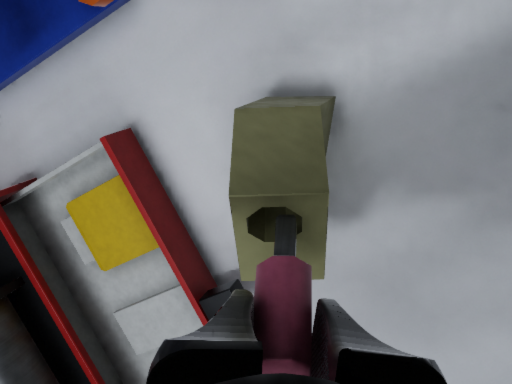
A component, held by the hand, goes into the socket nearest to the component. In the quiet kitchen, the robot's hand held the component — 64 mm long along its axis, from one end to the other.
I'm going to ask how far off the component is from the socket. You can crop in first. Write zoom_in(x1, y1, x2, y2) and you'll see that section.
zoom_in(150, 134, 400, 384)
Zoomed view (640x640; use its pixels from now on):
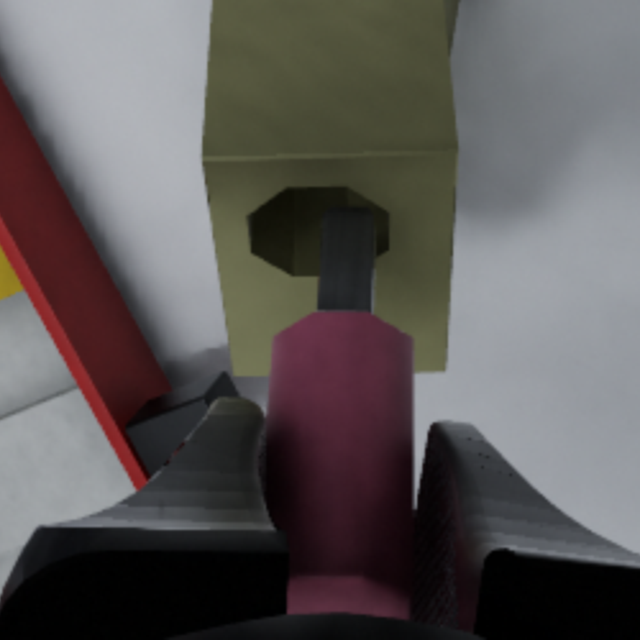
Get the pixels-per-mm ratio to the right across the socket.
6.3
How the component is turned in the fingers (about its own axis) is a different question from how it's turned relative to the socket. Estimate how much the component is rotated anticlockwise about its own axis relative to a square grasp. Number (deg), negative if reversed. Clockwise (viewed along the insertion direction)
7
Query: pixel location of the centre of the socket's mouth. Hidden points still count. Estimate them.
(318, 233)
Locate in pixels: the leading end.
(349, 217)
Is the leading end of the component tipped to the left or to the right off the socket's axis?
right
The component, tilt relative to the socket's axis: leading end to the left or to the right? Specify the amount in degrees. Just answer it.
3° right
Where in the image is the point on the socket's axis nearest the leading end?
(318, 234)
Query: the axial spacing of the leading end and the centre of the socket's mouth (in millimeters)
0
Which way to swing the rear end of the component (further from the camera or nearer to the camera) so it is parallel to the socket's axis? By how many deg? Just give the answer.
1° nearer
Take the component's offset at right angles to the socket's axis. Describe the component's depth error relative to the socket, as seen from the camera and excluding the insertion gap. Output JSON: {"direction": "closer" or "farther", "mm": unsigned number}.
{"direction": "closer", "mm": 4}
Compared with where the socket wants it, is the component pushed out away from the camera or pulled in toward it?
Pulled in
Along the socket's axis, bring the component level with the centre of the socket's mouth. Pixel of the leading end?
(349, 216)
